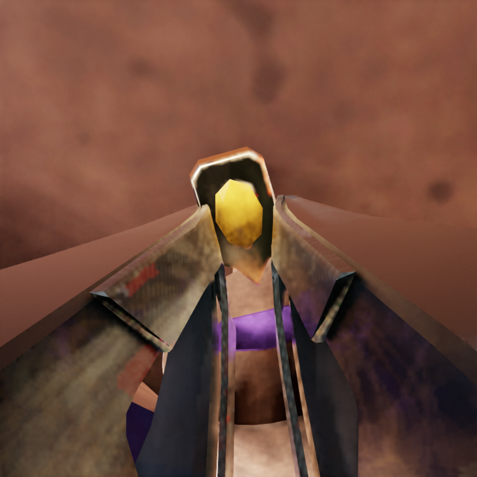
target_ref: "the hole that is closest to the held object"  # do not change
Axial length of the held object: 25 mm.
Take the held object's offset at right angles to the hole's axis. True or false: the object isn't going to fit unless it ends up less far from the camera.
True

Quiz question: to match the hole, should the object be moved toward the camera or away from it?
Toward it

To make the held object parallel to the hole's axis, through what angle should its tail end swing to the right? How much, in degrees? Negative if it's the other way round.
-4

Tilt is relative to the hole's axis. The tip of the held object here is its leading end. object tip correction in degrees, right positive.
4
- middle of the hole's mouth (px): [268, 328]
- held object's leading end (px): [257, 283]
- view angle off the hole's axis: 48°
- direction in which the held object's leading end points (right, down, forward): [0.22, 0.84, 0.49]
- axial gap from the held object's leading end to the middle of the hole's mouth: 8.0 mm
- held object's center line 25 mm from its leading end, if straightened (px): [214, 161]
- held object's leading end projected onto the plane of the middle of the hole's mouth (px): [268, 315]
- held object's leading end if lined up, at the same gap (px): [257, 296]
